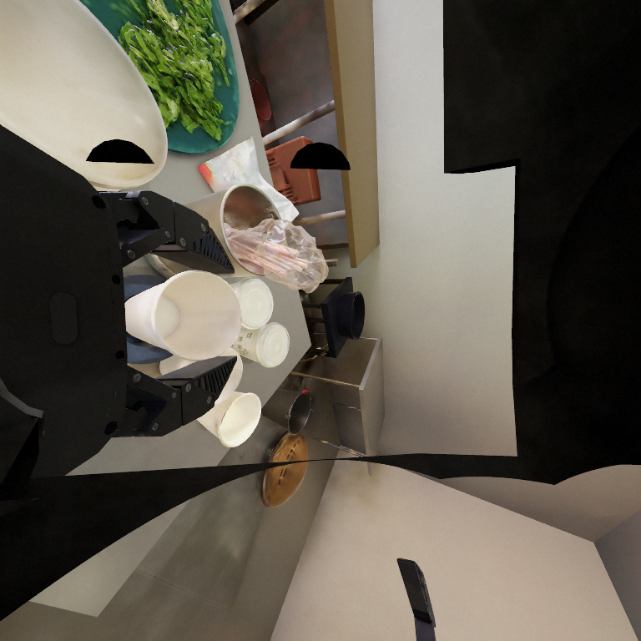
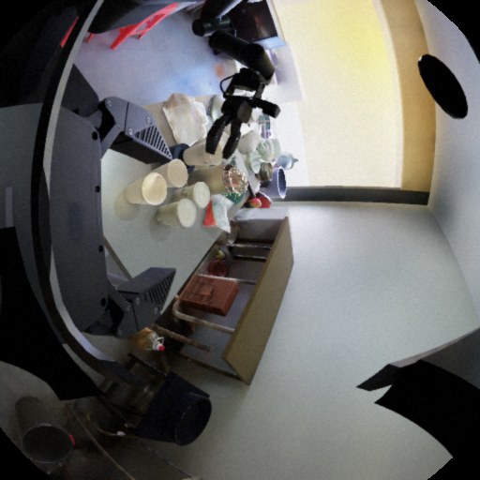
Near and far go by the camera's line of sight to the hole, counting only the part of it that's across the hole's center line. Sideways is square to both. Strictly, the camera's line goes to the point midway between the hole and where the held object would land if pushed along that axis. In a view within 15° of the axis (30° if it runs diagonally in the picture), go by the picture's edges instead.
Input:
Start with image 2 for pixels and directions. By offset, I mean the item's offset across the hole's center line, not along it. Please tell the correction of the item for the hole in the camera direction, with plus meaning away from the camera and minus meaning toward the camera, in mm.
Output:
-5 mm
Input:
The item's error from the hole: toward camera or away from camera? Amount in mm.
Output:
Away from camera, 5 mm.
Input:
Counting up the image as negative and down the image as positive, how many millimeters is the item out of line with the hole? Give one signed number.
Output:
-3 mm
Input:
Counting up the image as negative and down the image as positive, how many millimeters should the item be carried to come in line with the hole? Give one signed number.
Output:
+3 mm
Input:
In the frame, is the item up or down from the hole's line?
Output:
It's up from the line in the frame.
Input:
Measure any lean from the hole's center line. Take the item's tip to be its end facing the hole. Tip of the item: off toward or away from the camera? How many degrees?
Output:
Toward, 4°
